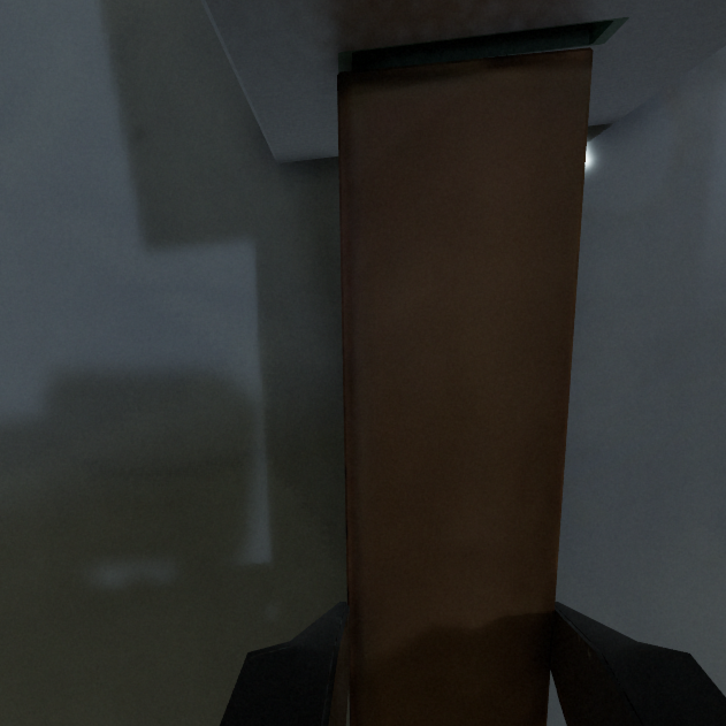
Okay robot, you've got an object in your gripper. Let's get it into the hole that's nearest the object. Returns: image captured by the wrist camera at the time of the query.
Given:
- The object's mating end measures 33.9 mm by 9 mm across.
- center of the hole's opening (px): [477, 48]
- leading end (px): [463, 63]
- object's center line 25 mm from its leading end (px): [458, 255]
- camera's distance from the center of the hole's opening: 12.6 cm
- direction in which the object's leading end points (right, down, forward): [-0.02, -0.95, -0.30]
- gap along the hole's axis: 2 mm
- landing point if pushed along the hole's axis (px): [462, 49]
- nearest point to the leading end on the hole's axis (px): [478, 61]

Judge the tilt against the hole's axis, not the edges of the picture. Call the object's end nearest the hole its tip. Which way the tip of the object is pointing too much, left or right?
It points too much to the right.

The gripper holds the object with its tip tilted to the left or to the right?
The tip is tilted to the right.

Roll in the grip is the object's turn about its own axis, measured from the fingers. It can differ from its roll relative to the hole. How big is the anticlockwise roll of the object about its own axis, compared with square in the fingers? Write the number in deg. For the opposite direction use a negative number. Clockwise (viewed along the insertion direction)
6

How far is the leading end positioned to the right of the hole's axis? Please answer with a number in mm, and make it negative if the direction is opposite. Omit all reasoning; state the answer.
-2

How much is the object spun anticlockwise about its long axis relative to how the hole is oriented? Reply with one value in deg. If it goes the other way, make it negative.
9
